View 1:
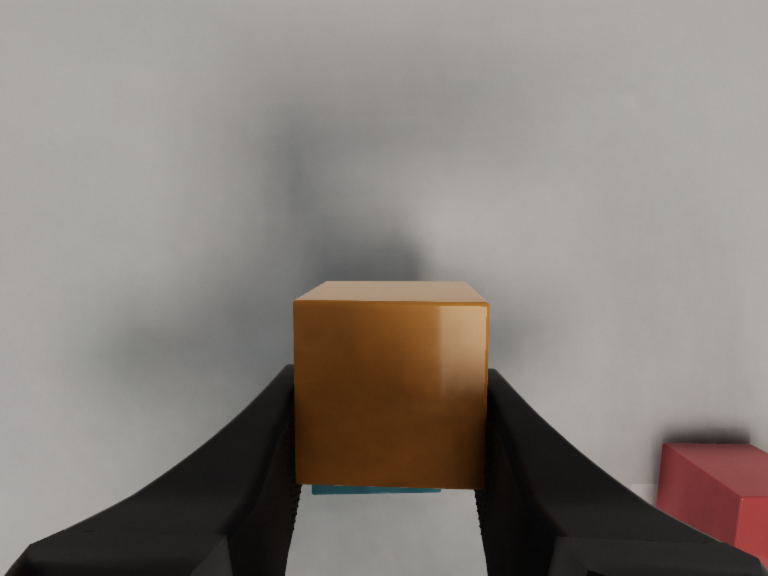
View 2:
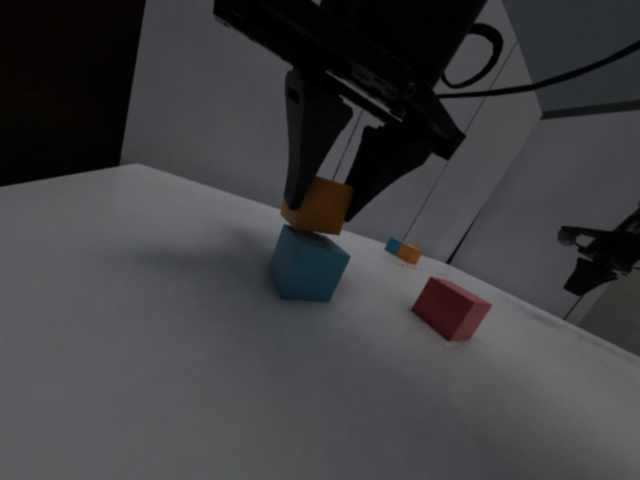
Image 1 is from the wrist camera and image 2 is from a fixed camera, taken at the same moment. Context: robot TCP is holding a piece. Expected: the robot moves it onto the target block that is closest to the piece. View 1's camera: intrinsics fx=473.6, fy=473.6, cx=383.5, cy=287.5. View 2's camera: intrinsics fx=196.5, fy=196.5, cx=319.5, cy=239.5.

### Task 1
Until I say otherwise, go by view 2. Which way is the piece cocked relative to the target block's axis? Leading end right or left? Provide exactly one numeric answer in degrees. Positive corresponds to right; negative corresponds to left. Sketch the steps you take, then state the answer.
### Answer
Leading end at [308, 224]
30 mm back along its center line: [317, 190]
If it were straight, that would be at [321, 191]
The difference has a component of 4.0 px left
At about 1.23 px/mm, that's 4.0 / 1.23 = 3.3 mm
Its back end leans asin(3.3 / 30) = 6° that way, so its leading end points right
So: 6

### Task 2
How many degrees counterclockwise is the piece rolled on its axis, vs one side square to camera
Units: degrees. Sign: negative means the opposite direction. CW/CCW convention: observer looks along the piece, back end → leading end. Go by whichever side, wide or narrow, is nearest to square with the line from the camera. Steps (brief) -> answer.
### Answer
Across its leading end, its midline runs from [286, 221] to [328, 227]
Square to the camera, that would run from [285, 218] to [330, 231]
So it's rolled about 27° counterclockwise
So: 27

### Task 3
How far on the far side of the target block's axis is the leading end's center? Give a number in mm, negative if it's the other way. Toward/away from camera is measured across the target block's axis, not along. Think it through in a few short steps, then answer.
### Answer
View 2: leading end at [308, 224], target block at [316, 238]
View 1: leading end at [394, 349], target block at [378, 432]
Let g be the gap along the axis, d the offset away from view 2's camera, and s the offset to the right in view 2
s ≈ -9.9 mm
In view 2 it looks 8.6 mm out along the axis: 0.98 g + 0.21 d + 0.01 s = 8.6
In view 1 it looks -21.9 mm out along the axis: 0.4 g - 0.7 d + 0.59 s = -21.9
Solving: g = 3.5 mm, d = 25.0 mm
So: 25.0

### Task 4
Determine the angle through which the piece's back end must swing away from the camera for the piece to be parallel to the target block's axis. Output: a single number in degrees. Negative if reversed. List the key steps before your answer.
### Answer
If it were straight, the piece would be seen about 81° from end-on
It's seen about 77° from end-on
Its back end leans 81 - 77 = 4° closer to the camera, so its leading end points farther from the camera
So: 4
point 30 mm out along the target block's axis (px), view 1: [387, 484]
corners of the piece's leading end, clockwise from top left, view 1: [325, 279], [466, 281], [462, 418], [326, 414]
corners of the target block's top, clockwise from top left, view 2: [283, 223], [326, 235], [352, 255], [302, 243]
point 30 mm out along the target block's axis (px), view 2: [332, 200]
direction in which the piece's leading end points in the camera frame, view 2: [-0.27, 0.92, 0.28]
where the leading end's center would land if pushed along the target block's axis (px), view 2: [307, 228]
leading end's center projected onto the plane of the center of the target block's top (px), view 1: [393, 346]
